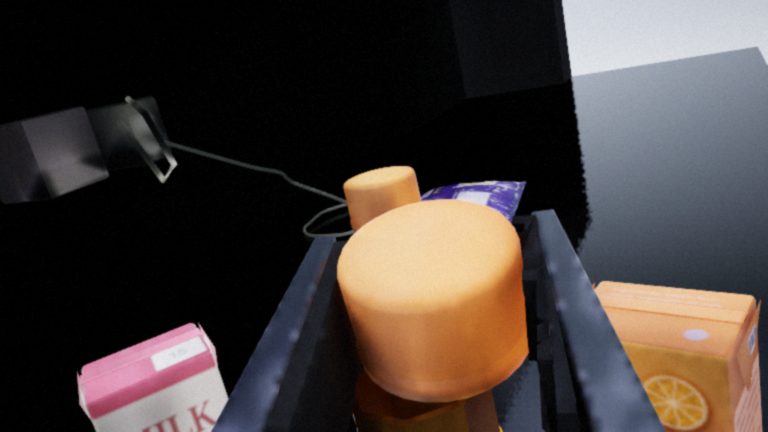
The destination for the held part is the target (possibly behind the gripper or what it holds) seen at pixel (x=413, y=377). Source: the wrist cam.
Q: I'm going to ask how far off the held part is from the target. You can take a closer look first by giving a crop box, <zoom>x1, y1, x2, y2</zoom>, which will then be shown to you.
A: <zoom>330, 102, 660, 432</zoom>
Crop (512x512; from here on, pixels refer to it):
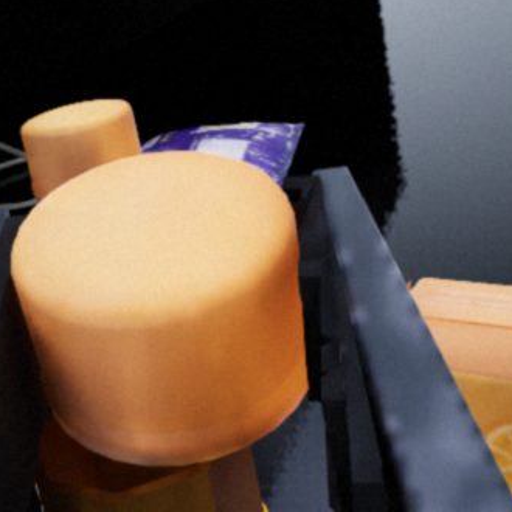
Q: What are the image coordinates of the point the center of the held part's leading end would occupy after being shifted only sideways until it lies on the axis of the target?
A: (118, 382)
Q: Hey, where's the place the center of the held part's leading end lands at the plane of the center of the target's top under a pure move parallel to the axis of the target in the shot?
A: (186, 401)
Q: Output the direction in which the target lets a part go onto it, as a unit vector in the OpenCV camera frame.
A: [0.22, 0.93, 0.29]
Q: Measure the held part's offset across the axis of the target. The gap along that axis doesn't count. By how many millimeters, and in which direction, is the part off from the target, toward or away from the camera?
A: 2.7 mm away from the camera
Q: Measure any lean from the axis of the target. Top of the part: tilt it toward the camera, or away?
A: Away
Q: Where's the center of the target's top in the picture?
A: (129, 426)
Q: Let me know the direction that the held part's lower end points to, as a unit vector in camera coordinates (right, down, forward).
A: [0.22, 0.83, 0.52]
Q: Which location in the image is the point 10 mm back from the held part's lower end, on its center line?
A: (161, 289)
